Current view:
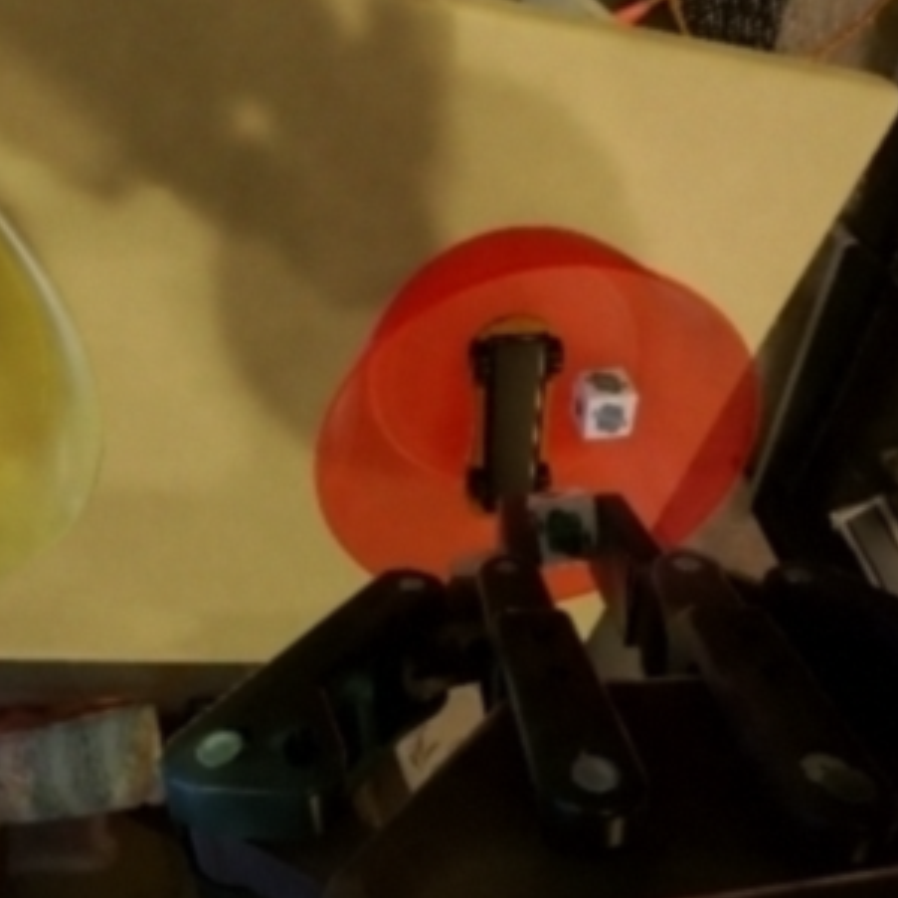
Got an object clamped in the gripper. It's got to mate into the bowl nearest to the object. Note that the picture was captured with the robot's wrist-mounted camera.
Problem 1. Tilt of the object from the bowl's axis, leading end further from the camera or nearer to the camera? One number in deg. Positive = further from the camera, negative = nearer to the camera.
36
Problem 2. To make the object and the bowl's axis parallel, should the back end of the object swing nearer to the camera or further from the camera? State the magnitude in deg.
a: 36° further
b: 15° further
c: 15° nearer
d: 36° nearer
a
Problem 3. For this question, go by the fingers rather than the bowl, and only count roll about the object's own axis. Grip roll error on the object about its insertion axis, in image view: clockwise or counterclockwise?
counterclockwise
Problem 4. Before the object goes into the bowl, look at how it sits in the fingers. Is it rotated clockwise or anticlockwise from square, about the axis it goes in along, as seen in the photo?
It's rotated anticlockwise from square.
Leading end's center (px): (551, 521)
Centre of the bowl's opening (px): (535, 476)
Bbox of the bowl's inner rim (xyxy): [320, 266, 754, 606]
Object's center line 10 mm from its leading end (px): (558, 528)
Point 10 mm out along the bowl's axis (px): (542, 502)
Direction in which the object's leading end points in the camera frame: [-0.01, -0.23, 0.97]
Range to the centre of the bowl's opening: 19.0 cm
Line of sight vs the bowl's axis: 44°
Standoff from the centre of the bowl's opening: 17.3 mm
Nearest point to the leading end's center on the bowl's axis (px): (548, 521)
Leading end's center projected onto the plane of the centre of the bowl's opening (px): (537, 476)
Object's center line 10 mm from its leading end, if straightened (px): (559, 550)
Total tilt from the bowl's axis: 37°
